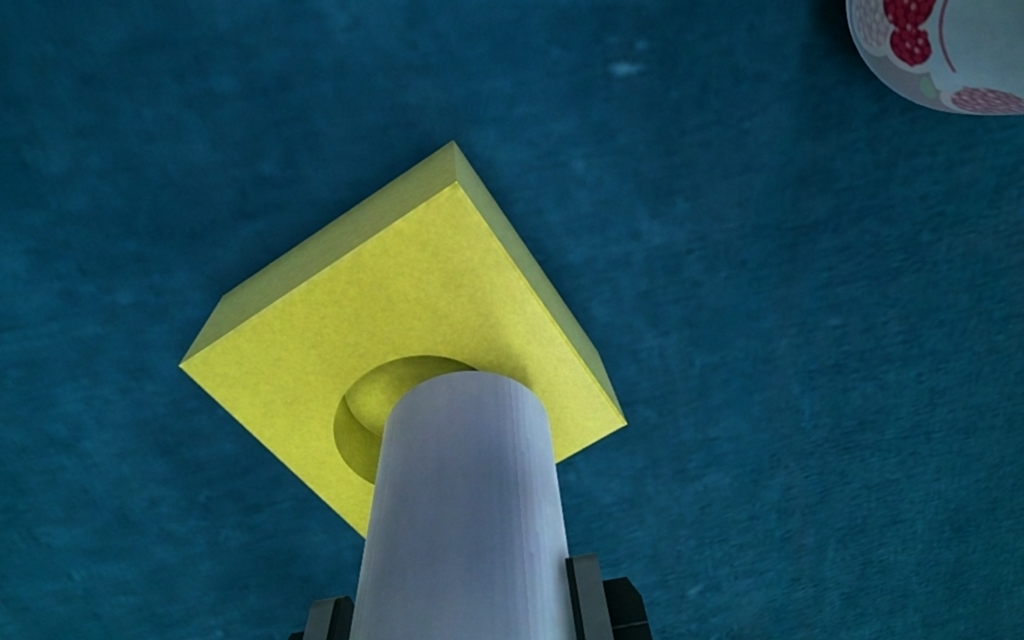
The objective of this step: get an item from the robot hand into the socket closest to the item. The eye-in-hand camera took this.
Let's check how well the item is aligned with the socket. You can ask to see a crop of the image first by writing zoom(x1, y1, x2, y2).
zoom(210, 170, 680, 640)
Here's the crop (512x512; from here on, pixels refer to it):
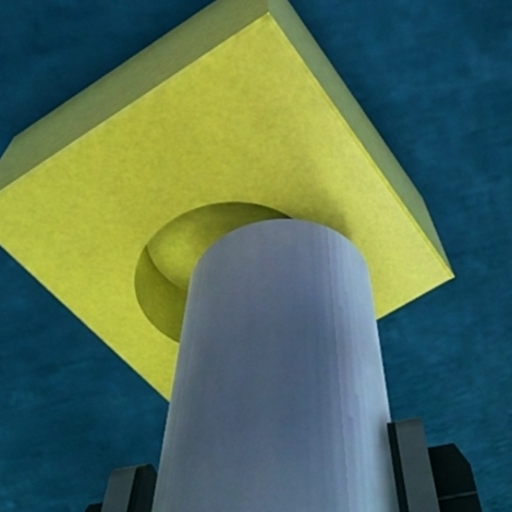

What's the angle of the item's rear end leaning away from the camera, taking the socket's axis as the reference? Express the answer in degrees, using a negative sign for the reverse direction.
4

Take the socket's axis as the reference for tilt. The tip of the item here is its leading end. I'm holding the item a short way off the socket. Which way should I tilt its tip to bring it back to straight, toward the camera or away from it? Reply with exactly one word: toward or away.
away

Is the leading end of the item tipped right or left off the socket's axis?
Right

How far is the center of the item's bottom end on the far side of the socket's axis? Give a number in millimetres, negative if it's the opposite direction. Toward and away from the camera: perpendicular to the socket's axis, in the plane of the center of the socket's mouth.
-4.9

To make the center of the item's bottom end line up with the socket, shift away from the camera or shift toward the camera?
Away

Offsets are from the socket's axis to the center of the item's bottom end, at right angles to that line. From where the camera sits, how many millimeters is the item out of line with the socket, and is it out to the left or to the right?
13.2 mm, to the right

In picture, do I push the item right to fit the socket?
No

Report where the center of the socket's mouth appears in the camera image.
(230, 281)

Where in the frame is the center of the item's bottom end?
(279, 290)

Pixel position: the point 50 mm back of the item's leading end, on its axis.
(278, 454)

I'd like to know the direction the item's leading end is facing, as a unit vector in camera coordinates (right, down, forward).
[-0.05, -0.53, 0.85]

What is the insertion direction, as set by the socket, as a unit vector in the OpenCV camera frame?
[-0.10, -0.46, 0.88]

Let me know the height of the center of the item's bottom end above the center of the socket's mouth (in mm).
11.1 mm

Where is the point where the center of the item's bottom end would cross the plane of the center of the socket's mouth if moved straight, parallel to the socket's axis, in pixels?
(278, 265)

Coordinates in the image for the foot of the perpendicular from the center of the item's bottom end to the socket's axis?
(229, 306)

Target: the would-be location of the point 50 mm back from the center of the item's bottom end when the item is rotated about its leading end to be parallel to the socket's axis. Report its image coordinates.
(289, 442)
